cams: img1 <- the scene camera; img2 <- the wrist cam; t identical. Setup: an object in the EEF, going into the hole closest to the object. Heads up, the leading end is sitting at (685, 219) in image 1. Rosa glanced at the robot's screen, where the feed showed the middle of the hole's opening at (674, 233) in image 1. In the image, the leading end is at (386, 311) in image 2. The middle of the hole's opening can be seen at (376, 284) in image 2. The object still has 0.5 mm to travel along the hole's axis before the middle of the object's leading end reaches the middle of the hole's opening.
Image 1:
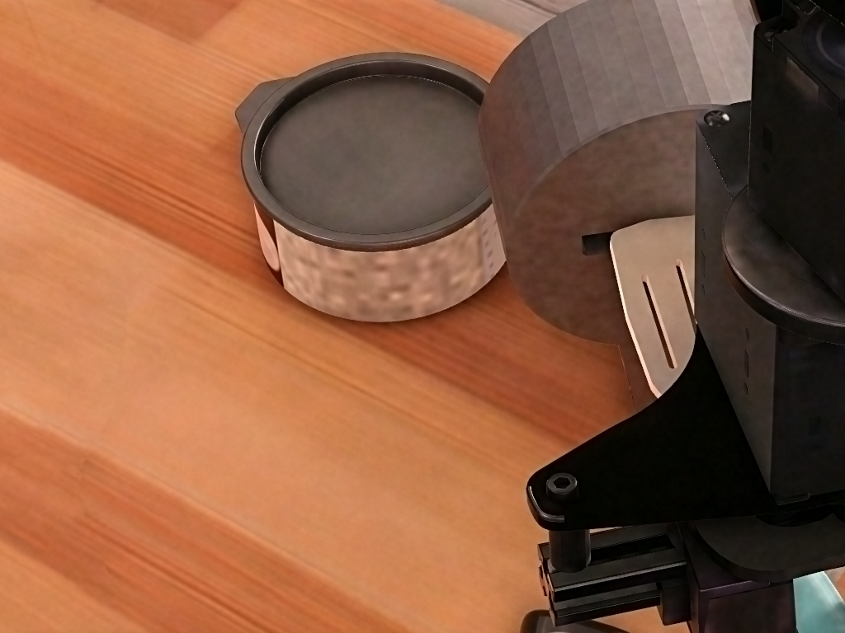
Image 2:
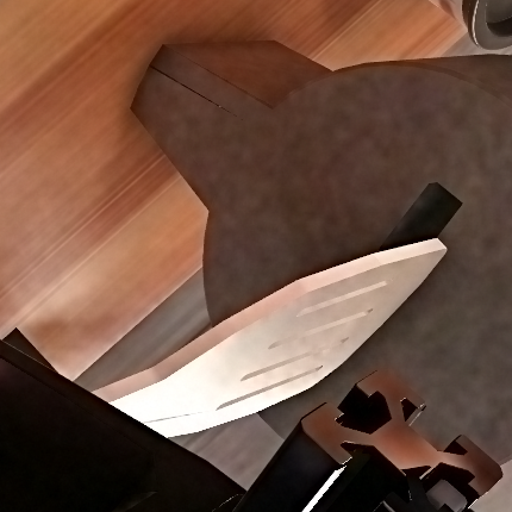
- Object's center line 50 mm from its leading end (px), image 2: (202, 372)
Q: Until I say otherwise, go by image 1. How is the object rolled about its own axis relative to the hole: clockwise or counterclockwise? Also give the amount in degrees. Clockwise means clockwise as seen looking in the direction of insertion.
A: Clockwise, 5°
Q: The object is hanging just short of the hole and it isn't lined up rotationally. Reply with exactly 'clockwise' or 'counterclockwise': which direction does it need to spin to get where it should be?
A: counterclockwise
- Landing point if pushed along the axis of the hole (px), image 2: (387, 310)
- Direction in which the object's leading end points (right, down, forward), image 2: [0.70, -0.22, 0.68]
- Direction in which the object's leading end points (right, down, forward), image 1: [-0.15, -0.75, 0.65]
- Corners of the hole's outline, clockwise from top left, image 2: (431, 177), (463, 203), (326, 379), (300, 354)
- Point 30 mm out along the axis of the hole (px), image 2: (278, 318)
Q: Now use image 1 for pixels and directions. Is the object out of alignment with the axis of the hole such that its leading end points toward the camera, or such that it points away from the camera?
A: Toward
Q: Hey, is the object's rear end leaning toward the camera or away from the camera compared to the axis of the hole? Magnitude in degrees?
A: Away, 2°
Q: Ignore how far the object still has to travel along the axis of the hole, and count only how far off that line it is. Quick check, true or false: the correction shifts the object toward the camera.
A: False
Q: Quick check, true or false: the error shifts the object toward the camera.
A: True
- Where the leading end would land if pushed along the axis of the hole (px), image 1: (684, 217)
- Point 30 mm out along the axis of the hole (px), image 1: (706, 338)
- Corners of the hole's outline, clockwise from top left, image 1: (582, 235), (766, 209), (764, 231), (582, 257)
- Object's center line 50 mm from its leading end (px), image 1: (741, 404)
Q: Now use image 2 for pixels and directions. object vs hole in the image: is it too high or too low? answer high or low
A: low
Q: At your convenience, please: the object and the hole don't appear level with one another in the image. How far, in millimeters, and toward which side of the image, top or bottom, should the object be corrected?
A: Toward the top, 4.8 mm
